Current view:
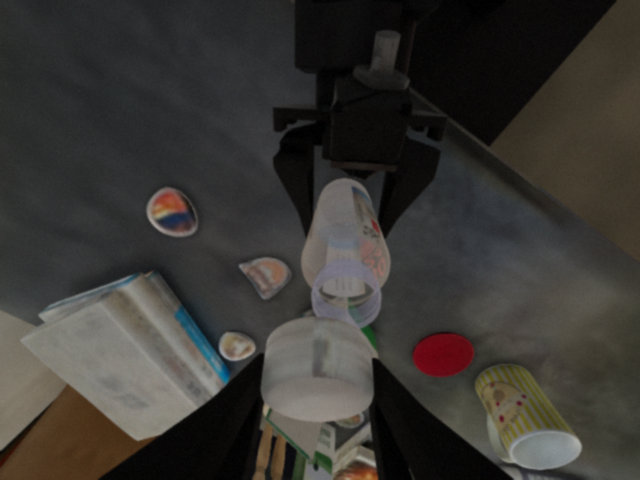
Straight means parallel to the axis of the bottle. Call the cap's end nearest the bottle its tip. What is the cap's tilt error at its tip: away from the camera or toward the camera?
The tip is off by 12° toward the camera.
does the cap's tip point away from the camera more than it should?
no
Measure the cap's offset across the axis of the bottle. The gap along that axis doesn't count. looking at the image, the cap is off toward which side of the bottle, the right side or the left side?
the left side
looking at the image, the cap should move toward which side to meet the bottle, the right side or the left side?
the right side
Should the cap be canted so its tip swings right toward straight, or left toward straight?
Right
